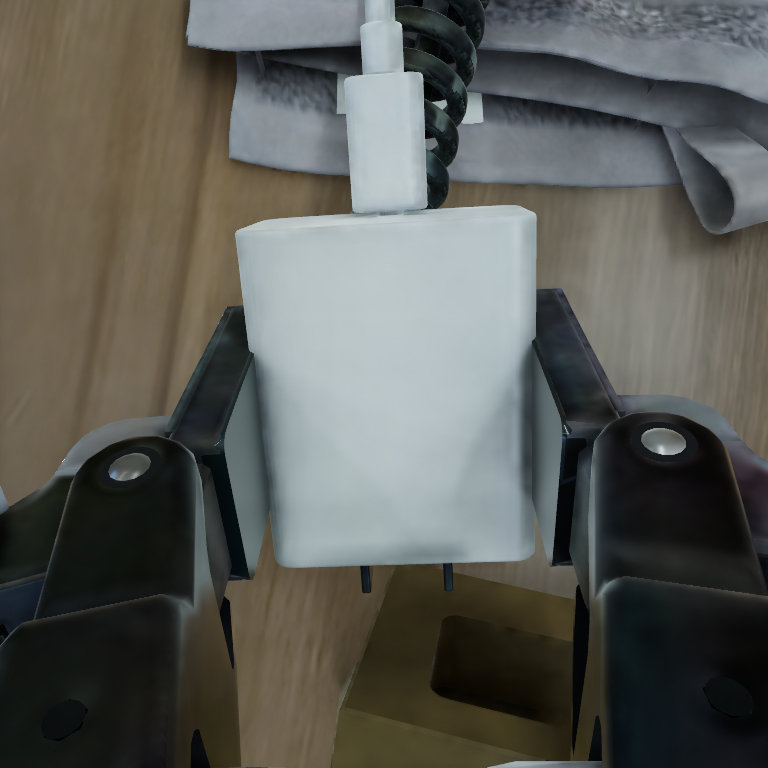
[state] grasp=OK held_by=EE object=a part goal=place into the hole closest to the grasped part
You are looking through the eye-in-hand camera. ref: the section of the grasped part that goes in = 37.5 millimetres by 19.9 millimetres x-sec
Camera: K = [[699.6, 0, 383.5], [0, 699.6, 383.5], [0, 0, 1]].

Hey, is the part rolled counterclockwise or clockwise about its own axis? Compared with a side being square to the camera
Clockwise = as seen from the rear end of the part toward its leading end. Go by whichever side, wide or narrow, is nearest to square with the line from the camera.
clockwise
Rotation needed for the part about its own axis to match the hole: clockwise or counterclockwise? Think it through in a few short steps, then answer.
Across its leading end, its midline runs from (363, 583) to (452, 580)
Matched to the hole, that would run from (364, 579) to (452, 584)
So it's rolled about 9° counterclockwise
Answer: clockwise
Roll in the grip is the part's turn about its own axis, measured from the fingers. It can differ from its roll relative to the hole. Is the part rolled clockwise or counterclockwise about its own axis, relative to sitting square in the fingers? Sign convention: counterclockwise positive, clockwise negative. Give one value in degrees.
-1
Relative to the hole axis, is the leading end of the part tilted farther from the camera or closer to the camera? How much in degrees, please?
3 deg farther
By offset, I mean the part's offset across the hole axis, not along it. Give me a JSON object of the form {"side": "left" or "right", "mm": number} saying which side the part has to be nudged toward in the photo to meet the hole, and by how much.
{"side": "right", "mm": 25.4}
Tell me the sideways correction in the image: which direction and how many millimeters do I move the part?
Right, 25.4 mm
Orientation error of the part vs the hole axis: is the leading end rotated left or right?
right
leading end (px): (408, 582)
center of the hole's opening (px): (554, 677)
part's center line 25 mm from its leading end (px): (399, 433)
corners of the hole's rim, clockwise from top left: (443, 611), (667, 663), (695, 761), (425, 693)
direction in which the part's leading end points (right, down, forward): [0.06, 0.95, 0.29]
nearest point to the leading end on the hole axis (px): (572, 603)
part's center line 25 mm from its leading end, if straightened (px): (431, 434)
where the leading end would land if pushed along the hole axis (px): (395, 656)
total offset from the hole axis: 26.1 mm
